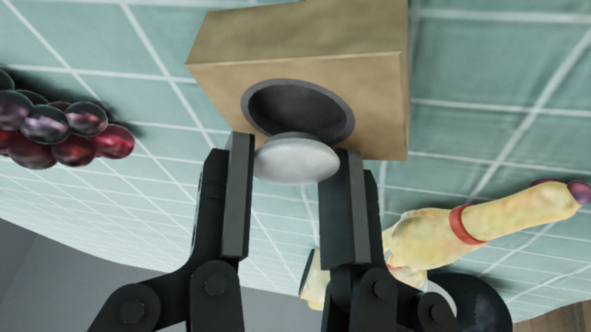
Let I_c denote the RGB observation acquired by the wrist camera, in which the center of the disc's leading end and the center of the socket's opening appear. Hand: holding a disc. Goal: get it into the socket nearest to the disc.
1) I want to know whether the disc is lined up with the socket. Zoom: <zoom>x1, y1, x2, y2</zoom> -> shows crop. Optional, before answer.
<zoom>230, 40, 390, 200</zoom>
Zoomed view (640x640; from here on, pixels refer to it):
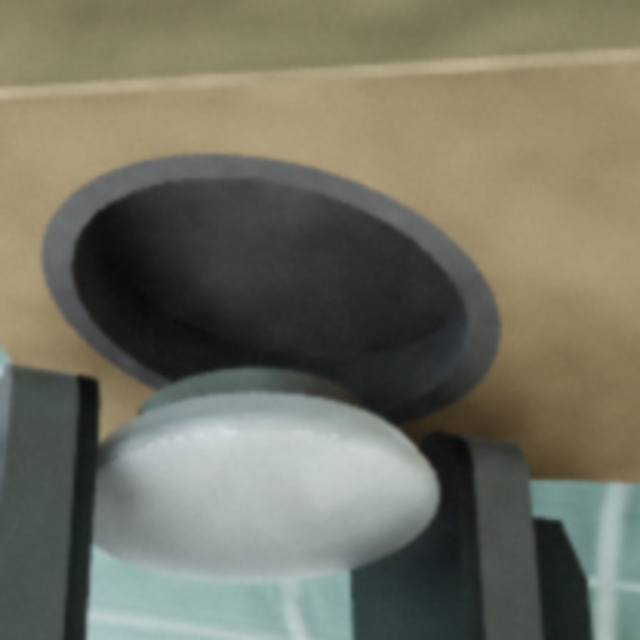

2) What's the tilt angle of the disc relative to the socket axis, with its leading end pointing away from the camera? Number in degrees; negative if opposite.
0

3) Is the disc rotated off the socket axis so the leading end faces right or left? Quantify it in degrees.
Left, 12°

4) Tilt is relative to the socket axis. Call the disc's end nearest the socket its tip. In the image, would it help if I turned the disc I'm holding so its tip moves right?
Yes

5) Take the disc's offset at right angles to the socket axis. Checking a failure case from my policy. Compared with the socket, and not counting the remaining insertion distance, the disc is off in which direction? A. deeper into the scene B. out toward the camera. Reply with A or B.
A

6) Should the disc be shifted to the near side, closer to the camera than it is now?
Yes
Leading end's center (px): (252, 427)
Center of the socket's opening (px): (267, 310)
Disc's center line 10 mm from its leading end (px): (254, 538)
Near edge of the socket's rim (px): (295, 186)
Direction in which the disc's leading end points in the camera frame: [-0.02, -0.91, 0.42]
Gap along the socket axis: 8 mm
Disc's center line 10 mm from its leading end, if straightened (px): (227, 535)
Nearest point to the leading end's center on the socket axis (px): (249, 389)
